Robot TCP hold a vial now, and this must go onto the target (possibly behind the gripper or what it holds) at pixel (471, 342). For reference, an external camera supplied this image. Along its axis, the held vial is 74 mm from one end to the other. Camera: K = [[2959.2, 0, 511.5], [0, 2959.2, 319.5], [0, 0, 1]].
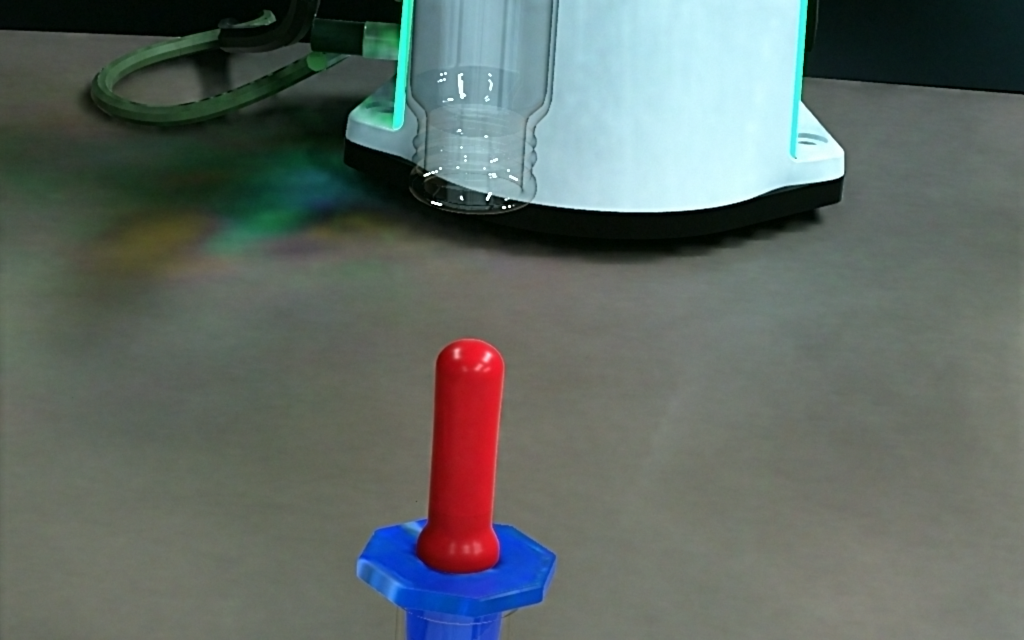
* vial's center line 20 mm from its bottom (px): [478, 88]
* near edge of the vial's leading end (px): [470, 215]
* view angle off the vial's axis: 69 deg
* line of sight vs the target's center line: 70 deg
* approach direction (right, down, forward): [-0.07, 0.94, 0.34]
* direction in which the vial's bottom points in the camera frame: [-0.06, 0.92, 0.39]
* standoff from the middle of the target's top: 27.9 mm
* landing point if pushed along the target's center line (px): [462, 336]
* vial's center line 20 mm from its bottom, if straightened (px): [479, 86]
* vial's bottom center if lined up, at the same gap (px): [480, 198]
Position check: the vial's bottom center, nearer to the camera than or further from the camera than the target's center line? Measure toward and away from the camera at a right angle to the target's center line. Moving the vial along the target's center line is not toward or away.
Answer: further
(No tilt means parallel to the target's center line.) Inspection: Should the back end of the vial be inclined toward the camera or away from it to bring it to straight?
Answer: The back end should be inclined 3° away from the camera.
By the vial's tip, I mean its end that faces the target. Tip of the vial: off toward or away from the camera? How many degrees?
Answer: Away, 3°
